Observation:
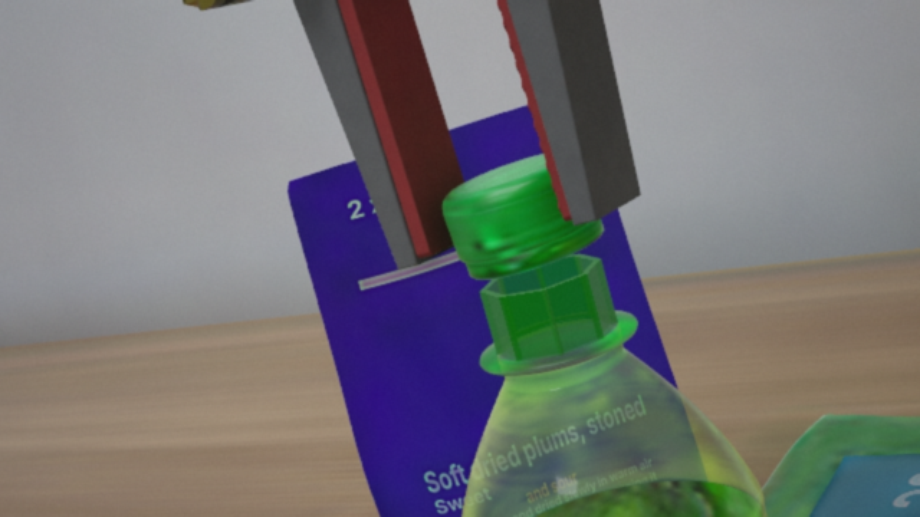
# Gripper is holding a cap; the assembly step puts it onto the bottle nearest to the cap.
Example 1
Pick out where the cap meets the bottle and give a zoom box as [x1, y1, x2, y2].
[420, 140, 640, 360]
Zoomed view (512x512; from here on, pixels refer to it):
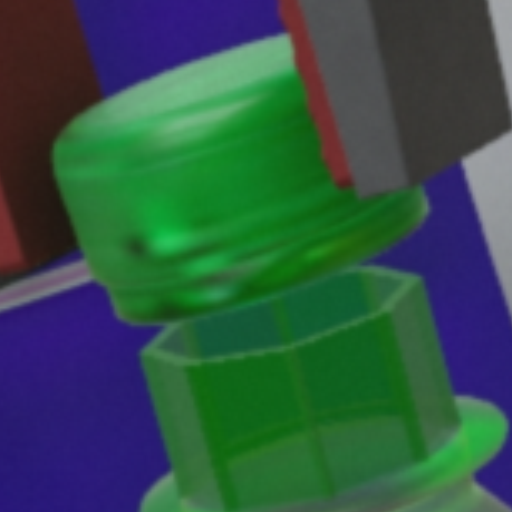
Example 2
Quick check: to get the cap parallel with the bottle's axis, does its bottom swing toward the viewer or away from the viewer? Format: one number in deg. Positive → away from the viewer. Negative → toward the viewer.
2
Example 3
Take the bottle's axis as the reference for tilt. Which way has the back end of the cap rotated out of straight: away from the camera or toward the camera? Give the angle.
Away from the camera, 2°
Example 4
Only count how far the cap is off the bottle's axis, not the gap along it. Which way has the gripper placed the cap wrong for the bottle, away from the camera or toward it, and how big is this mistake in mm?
Away from the camera, 3.5 mm.
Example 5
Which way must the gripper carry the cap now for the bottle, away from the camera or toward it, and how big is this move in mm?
Toward the camera, 3.5 mm.
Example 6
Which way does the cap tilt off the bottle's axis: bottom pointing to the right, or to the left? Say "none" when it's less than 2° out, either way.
Right
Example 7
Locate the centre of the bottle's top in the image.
(280, 314)
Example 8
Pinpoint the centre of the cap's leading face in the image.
(273, 264)
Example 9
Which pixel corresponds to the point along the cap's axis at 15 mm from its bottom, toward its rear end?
(215, 100)
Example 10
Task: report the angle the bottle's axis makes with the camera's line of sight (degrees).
76°
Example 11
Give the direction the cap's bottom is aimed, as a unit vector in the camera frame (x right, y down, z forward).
[0.33, 0.92, 0.18]
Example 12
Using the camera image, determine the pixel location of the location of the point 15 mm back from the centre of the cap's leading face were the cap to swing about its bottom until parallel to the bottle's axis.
(227, 97)
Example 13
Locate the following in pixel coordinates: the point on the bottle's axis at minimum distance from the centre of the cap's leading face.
(269, 275)
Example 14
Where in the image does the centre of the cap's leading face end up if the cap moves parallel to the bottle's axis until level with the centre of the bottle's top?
(284, 303)
